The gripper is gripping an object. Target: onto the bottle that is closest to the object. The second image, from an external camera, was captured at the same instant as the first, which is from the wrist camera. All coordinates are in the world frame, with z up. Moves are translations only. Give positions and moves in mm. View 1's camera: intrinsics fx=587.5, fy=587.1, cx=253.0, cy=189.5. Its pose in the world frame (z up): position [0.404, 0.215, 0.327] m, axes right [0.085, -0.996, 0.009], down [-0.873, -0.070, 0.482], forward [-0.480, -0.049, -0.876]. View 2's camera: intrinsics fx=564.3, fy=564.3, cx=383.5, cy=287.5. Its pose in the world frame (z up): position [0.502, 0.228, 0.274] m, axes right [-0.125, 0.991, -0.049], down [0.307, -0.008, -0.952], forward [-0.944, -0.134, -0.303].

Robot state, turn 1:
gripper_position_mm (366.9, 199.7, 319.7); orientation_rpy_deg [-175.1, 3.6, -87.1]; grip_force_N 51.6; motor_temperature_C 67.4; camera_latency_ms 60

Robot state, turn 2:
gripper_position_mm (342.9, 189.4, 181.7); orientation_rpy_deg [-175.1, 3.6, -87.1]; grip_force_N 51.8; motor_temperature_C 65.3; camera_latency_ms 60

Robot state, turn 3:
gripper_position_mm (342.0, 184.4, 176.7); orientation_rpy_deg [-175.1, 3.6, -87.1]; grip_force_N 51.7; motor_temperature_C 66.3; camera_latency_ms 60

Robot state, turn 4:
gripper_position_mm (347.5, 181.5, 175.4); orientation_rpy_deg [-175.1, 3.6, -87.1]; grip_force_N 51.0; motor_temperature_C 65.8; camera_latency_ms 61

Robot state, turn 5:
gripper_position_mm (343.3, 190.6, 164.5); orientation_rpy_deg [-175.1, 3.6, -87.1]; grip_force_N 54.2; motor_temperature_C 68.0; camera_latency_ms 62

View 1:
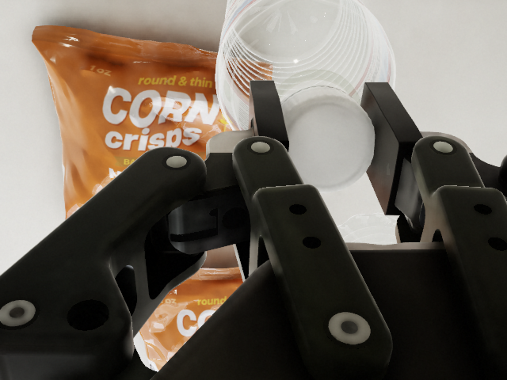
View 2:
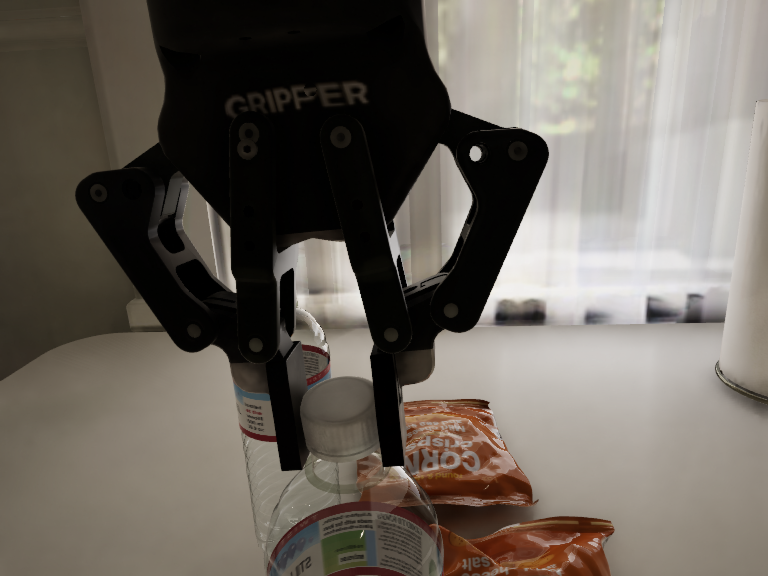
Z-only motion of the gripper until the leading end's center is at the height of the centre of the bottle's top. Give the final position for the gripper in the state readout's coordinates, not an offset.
(343.3, 190.6, 152.8)
